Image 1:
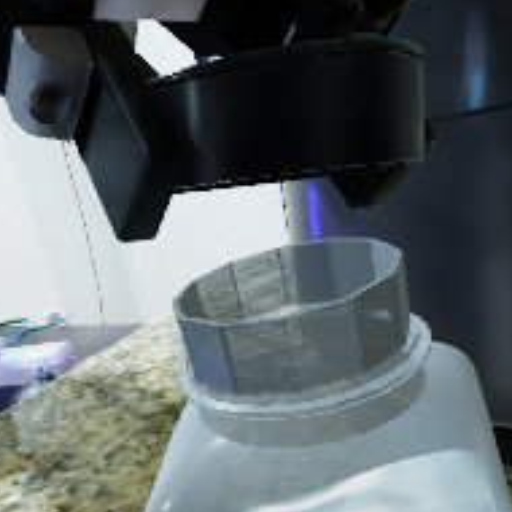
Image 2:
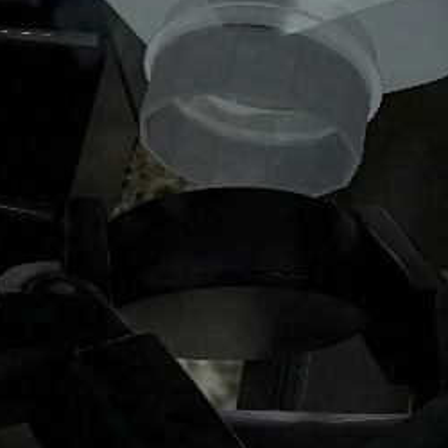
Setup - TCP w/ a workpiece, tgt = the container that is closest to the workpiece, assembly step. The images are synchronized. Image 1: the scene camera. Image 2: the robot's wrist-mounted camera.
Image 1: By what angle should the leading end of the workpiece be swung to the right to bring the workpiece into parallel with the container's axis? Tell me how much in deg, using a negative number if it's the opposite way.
8.5
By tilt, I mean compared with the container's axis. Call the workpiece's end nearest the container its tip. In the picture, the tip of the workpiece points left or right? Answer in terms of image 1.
left
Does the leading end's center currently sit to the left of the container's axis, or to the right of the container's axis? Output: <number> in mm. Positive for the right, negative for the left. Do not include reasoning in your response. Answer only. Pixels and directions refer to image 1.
2
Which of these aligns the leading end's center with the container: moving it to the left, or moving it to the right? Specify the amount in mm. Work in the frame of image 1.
Left, 2 mm
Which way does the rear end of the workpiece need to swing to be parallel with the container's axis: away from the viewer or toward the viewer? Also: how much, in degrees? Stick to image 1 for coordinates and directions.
Toward, 10.8 deg
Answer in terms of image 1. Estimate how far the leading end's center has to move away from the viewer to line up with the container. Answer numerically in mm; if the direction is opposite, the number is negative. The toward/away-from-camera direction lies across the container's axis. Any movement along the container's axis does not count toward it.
2
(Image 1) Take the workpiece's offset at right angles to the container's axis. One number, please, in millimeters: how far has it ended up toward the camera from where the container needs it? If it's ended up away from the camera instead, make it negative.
+2 mm
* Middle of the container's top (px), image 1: [279, 277]
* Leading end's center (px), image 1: [270, 180]
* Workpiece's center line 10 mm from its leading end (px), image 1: [268, 128]
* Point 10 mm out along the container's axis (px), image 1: [270, 233]
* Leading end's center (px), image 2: [225, 243]
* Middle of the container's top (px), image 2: [244, 151]
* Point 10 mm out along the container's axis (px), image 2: [236, 191]
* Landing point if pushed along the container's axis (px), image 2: [242, 158]
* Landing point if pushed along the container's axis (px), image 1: [289, 278]
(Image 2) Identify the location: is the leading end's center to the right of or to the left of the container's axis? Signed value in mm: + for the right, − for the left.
0
